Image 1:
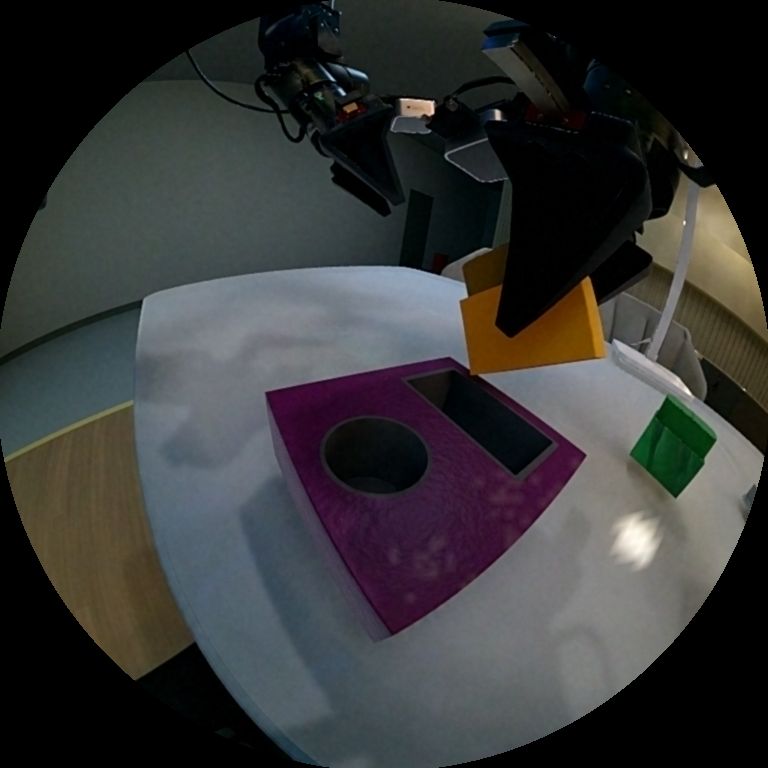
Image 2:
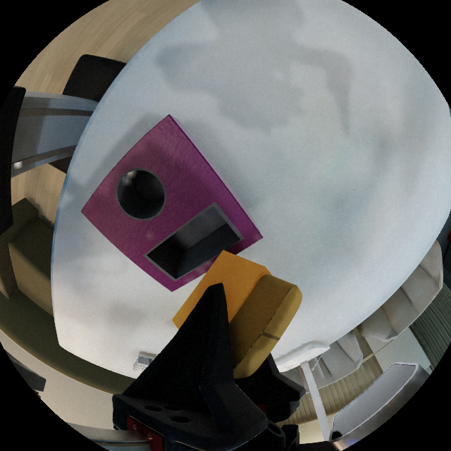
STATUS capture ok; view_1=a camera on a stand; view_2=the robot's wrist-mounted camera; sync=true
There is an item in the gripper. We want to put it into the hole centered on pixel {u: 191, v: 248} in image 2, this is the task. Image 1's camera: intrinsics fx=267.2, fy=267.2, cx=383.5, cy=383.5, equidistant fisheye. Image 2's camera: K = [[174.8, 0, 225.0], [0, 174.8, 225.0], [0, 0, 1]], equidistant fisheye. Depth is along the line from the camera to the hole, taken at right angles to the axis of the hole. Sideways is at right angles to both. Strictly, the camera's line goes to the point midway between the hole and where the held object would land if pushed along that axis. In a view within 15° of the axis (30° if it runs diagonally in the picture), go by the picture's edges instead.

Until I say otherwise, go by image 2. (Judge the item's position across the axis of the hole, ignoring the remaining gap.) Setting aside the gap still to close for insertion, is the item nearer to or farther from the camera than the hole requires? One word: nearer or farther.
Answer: farther

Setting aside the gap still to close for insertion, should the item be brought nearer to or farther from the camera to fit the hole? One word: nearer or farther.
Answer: nearer

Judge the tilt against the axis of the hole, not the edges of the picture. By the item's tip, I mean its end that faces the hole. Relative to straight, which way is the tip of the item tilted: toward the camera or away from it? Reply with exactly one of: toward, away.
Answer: away

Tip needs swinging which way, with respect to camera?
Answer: Toward the camera.

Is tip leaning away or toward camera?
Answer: away

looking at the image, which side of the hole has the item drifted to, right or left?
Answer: right

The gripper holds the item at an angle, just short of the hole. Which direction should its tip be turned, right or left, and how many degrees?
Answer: Right, 30 degrees

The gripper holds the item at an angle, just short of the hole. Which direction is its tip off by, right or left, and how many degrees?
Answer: Left, 30 degrees

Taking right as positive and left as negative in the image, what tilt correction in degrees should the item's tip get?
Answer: 30°
